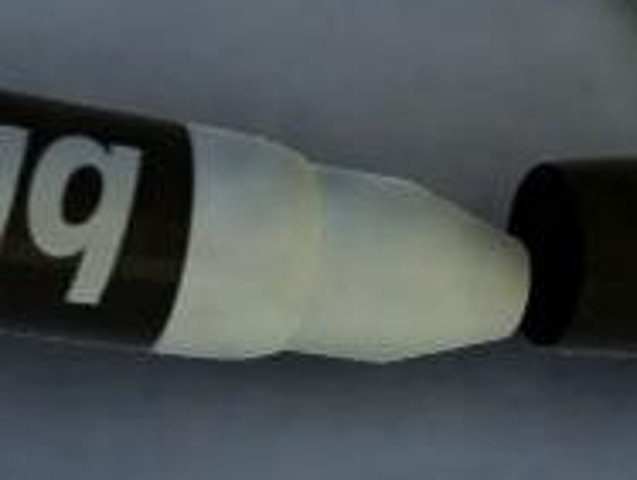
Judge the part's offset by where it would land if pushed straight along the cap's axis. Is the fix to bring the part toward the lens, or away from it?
Toward the lens, 2 mm.

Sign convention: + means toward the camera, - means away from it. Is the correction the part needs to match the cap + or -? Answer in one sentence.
The correction is +.

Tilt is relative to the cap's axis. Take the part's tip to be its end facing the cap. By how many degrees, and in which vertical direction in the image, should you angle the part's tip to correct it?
7.7° up

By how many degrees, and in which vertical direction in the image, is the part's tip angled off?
7.7° down

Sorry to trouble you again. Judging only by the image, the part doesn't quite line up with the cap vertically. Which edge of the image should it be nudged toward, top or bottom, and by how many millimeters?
Top, 3 mm
